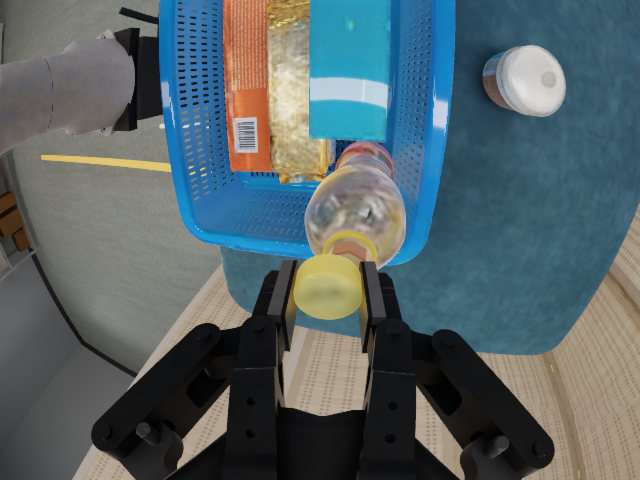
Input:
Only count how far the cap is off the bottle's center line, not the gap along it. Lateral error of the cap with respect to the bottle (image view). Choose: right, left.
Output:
Left
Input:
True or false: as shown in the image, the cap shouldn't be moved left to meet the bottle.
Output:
True
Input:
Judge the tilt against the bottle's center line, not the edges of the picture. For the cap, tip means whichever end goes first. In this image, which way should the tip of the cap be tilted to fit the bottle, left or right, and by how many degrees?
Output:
Right, 8 degrees
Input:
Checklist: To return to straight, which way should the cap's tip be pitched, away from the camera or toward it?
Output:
The tip should be pitched 5° away from the camera.
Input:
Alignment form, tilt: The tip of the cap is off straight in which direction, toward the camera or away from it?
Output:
The tip is off straight by 5° toward the camera.
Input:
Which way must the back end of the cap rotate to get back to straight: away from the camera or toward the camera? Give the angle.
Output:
Toward the camera, 5°
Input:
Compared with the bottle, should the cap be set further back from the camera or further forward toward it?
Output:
Further back
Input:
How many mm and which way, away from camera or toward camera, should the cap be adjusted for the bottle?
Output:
5.1 mm away from the camera.
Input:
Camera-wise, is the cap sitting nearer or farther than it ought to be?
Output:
nearer
